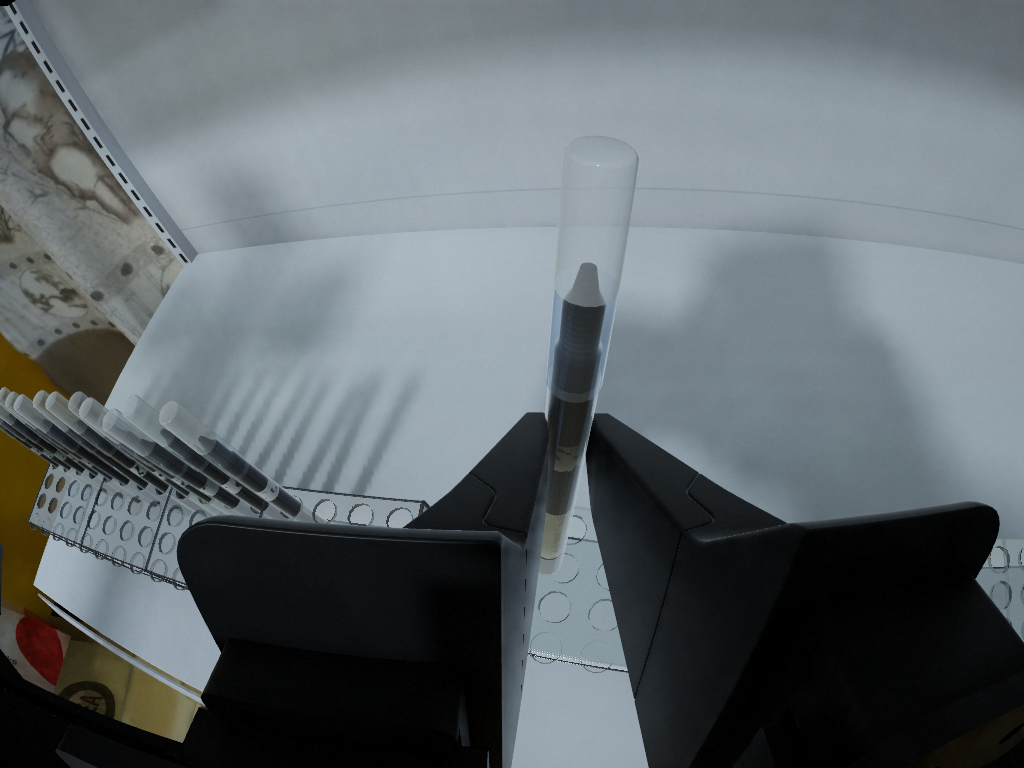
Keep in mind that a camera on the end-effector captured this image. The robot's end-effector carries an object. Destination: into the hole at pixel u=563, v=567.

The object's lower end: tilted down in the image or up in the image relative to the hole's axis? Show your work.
Lower end at (546, 562)
50 mm back along its center line: (559, 482)
If it were straight, that would be at (515, 511)
The difference has a component of 27.5 px up in the image
At about 3.96 px/mm, that's 27.5 / 3.96 = 6.9 mm
Its top leans asin(6.9 / 50) = 8° that way, so its lower end points down in the image
So: Down
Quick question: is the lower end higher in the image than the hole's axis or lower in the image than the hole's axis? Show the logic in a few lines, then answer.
Lower end at (546, 562), hole at (563, 567)
Gap along the axis ≈ 32.2 mm
Pushed straight in, it lands at (559, 582)
Its miss has a component of 14.5 px down in the image
Scale that way ≈ 2.56 px/mm
Offset = 14.5 / 2.56 = 5.7 mm
So: Lower
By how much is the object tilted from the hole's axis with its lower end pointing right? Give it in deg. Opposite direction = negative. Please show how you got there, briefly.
Lower end at (546, 562)
50 mm back along its center line: (559, 482)
If it were straight, that would be at (515, 511)
The difference has a component of 43.6 px right
At about 4.24 px/mm, that's 43.6 / 4.24 = 10.3 mm
Its top leans asin(10.3 / 50) = 12° that way, so its lower end points left
So: -12
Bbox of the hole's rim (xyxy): [547, 552, 578, 582]
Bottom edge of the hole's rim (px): (563, 582)
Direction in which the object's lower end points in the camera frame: [0.00, 0.66, 0.75]
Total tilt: 14°
